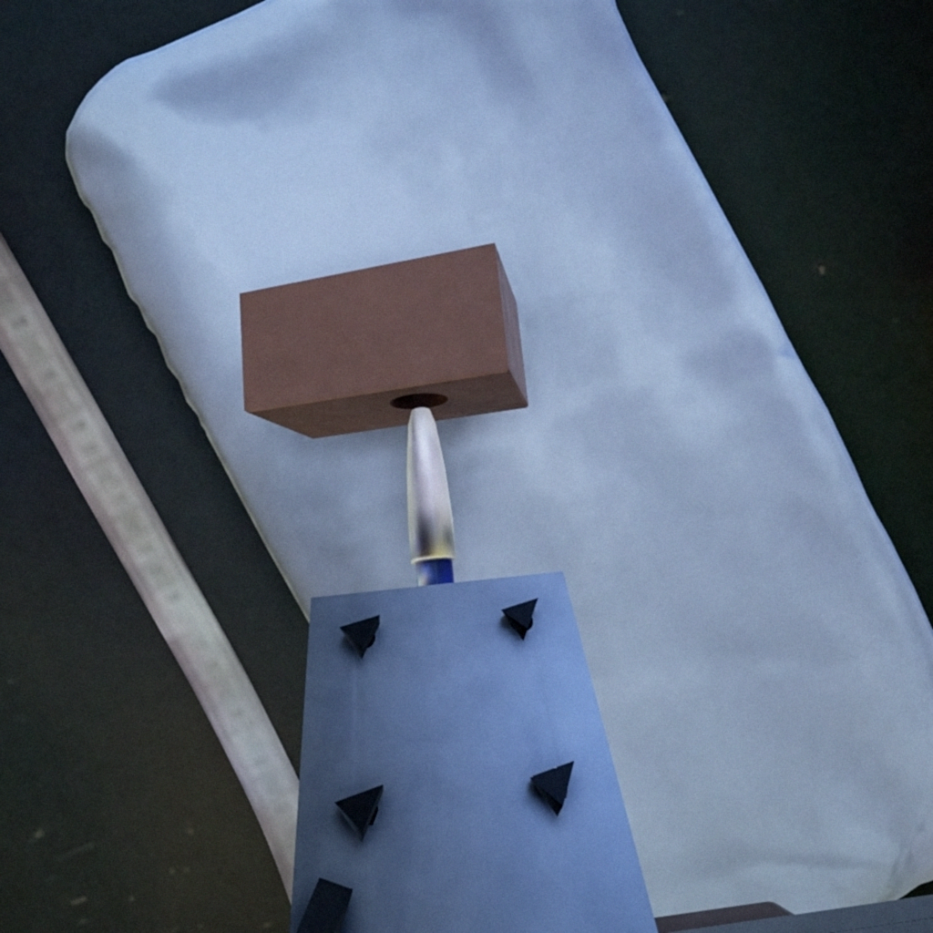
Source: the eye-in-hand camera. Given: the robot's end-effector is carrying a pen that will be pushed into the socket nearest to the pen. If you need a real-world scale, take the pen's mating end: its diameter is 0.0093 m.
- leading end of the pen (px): (420, 409)
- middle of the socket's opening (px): (418, 401)
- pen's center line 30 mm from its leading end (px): (431, 534)
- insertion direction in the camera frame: [-0.10, -0.98, 0.16]
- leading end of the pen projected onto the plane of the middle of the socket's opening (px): (419, 399)
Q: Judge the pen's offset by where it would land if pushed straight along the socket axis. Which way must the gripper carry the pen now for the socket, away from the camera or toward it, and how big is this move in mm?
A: Away from the camera, 1.5 mm.
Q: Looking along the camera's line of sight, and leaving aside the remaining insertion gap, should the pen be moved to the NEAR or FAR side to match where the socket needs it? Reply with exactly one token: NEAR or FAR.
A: FAR
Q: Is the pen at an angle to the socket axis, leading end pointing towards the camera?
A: no
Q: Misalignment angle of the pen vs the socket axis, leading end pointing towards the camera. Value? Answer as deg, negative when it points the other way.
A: -8
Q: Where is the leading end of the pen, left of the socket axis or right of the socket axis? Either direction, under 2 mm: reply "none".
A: none
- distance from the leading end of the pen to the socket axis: 1.5 mm
